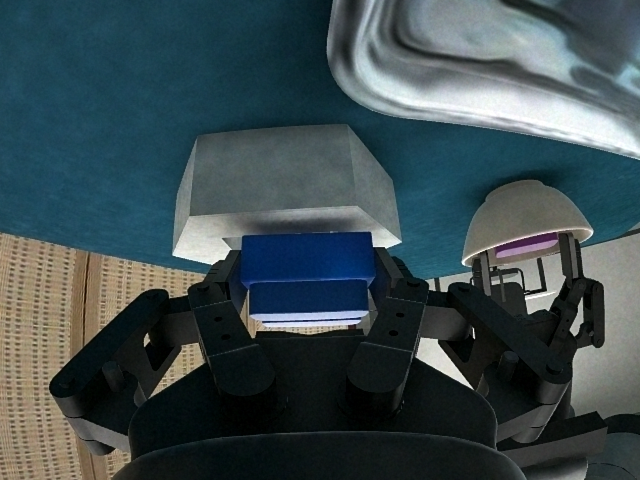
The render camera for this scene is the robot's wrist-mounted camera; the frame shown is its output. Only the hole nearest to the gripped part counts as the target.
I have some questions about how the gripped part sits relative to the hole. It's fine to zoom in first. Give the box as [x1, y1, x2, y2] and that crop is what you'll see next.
[110, 50, 480, 420]
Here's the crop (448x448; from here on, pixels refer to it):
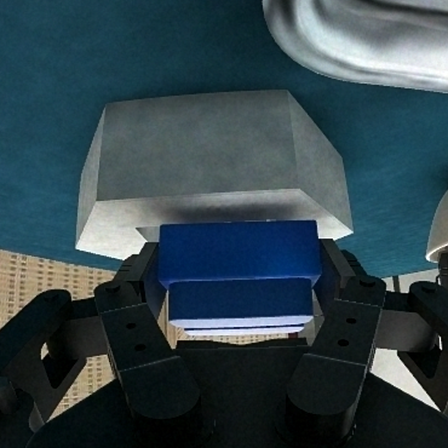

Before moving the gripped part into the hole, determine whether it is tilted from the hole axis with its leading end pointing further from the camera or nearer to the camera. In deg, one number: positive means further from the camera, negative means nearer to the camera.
5

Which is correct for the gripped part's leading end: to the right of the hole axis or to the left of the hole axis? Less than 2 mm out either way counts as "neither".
right

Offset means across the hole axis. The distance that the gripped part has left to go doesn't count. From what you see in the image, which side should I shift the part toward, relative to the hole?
The left

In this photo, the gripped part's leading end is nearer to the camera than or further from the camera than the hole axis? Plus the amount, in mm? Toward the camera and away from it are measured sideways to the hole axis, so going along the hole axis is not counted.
Can't tell exactly from this view: somewhere between 29.0 mm nearer and 18.0 mm nearer. I'd look again from closer, or from another side.

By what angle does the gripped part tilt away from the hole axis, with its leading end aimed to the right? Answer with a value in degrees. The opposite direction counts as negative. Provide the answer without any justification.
2

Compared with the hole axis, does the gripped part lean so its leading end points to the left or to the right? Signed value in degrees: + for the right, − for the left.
2

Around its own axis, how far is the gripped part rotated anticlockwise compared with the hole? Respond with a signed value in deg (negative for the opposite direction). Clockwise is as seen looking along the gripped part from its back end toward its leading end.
0
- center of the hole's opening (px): (210, 242)
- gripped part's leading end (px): (239, 246)
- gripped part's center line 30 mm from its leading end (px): (241, 312)
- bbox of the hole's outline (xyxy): [134, 219, 276, 258]
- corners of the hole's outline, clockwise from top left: (134, 227), (276, 219), (268, 252), (163, 258)
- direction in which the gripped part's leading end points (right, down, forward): [-0.04, -0.93, 0.36]
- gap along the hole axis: 9.4 mm
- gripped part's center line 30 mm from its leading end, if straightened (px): (243, 313)
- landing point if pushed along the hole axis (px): (238, 226)
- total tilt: 5°
